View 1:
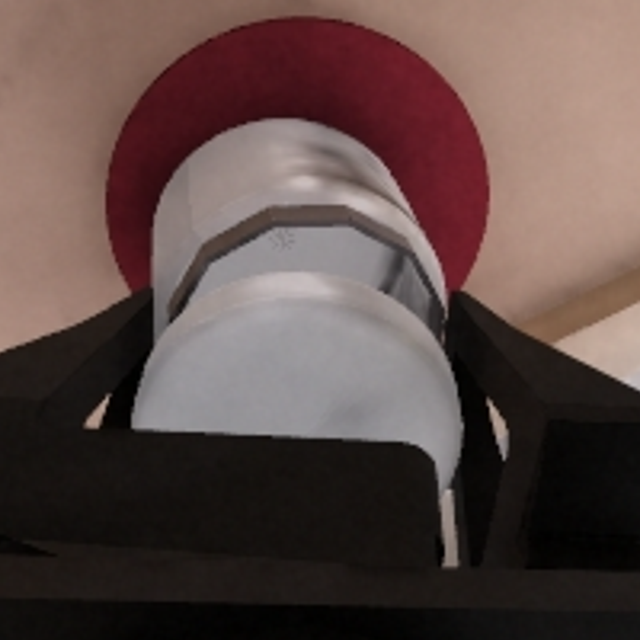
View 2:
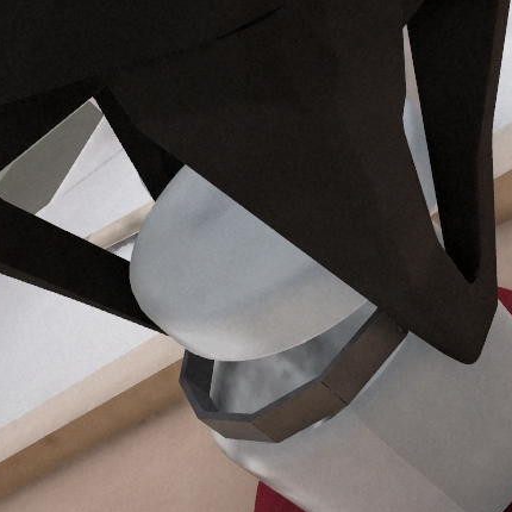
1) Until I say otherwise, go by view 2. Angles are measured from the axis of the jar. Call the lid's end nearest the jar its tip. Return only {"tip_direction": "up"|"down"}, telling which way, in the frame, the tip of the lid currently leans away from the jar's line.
{"tip_direction": "down"}
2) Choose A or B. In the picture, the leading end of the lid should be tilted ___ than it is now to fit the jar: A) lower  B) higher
B
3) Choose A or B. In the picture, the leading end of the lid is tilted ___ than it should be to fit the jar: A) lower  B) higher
A
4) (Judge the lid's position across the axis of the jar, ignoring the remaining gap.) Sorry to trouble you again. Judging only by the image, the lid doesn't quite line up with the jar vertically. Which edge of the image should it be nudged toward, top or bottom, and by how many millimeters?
Bottom, 10.1 mm
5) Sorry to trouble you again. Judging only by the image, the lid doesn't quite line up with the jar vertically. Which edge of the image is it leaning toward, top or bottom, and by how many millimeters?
Top, 10.1 mm
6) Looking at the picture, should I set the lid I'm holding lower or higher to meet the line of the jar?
lower
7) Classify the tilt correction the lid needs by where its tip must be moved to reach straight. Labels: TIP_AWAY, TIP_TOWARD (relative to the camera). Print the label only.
TIP_TOWARD
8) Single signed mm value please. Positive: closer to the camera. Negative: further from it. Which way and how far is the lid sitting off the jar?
-3.7
